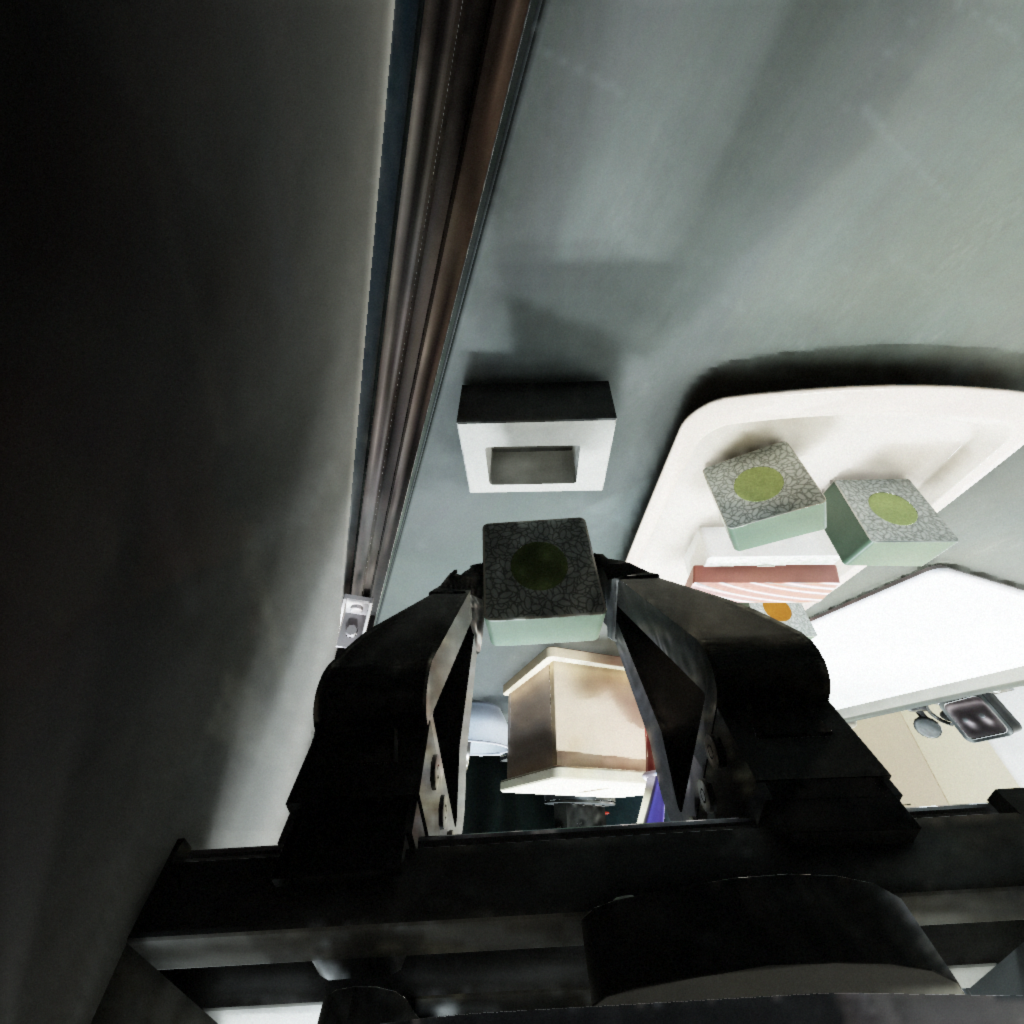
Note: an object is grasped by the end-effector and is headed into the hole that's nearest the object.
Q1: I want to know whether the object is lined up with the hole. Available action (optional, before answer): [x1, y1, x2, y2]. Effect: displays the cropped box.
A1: [350, 370, 660, 680]
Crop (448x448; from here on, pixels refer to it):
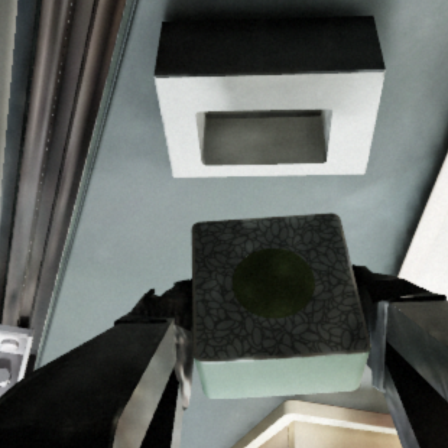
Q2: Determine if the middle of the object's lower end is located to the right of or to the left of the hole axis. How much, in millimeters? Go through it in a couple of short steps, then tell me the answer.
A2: Leading end at x=265, y=239, hole at x=263, y=138
Gap along the axis ≈ 34.1 mm
Pushed straight in, it lands at x=263, y=144
Its miss has a component of 0.2 px to the left
Scale that way ≈ 3.41 px/mm
Offset = 0.2 / 3.41 = 0.1 mm
=> left, 0.1 mm
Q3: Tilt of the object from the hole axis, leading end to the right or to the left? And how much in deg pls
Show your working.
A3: Leading end at x=265, y=239
30 mm back along its center line: x=275, y=347
If it were straight, that would be at x=268, y=347
The difference has a component of 7.8 px to the right
At about 4.39 px/mm, that's 7.8 / 4.39 = 1.8 mm
Its back end leans asin(1.8 / 30) = 3° that way, so its leading end points to the left
=> left, 3°
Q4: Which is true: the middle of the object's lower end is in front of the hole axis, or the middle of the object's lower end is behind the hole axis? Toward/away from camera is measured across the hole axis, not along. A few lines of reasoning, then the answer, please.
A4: Leading end at x=265, y=239, hole at x=263, y=138
Gap along the axis ≈ 34.1 mm
Pushed straight in, it lands at x=263, y=144
Its miss has a component of 6.0 px away from the viewer
Scale that way ≈ 2.4 px/mm
Offset = 6.0 / 2.4 = 2.5 mm
=> behind
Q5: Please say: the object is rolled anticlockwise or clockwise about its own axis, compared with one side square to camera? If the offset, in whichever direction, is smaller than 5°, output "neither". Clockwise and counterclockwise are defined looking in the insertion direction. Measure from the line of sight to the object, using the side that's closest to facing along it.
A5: neither
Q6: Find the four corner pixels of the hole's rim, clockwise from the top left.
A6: x=194, y=111, x=332, y=108, x=326, y=163, x=201, y=166
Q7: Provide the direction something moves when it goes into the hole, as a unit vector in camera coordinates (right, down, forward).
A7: [0.01, -0.78, 0.62]
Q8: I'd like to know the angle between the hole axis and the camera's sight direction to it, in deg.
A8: 45°
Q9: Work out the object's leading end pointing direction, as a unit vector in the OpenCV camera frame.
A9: [-0.04, -0.79, 0.62]
